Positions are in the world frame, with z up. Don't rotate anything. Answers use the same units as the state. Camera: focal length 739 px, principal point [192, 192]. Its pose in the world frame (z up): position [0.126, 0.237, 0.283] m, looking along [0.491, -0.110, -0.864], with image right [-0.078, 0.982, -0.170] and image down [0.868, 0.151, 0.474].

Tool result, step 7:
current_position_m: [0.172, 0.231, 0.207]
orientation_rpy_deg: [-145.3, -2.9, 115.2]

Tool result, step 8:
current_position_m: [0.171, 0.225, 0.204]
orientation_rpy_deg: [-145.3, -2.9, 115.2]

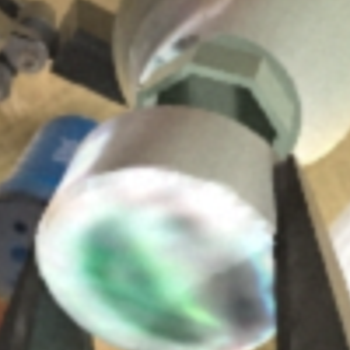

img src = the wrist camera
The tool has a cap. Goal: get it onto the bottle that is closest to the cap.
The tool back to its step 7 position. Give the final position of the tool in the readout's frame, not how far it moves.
[0.172, 0.231, 0.207]
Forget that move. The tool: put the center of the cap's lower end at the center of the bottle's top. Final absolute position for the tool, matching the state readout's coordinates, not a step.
[0.171, 0.225, 0.185]
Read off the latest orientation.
[-145.3, -2.9, 115.2]
